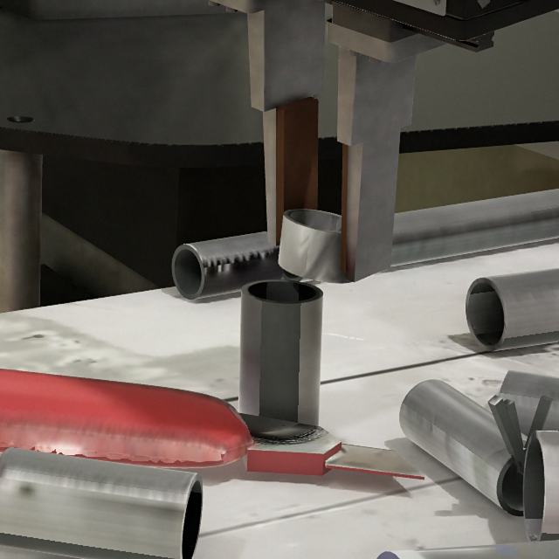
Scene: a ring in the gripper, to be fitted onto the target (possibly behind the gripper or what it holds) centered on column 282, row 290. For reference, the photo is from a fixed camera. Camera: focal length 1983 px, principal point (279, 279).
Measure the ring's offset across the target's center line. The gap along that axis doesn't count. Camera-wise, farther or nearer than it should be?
Farther
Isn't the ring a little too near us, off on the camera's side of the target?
No
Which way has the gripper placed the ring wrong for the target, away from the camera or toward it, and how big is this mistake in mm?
Away from the camera, 7.6 mm.
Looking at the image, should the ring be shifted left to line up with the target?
Yes
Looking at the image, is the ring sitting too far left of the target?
No
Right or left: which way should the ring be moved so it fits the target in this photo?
left
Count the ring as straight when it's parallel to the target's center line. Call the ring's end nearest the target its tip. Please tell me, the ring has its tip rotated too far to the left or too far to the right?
Too far to the left.
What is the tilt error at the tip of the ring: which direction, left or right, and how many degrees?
Left, 5°
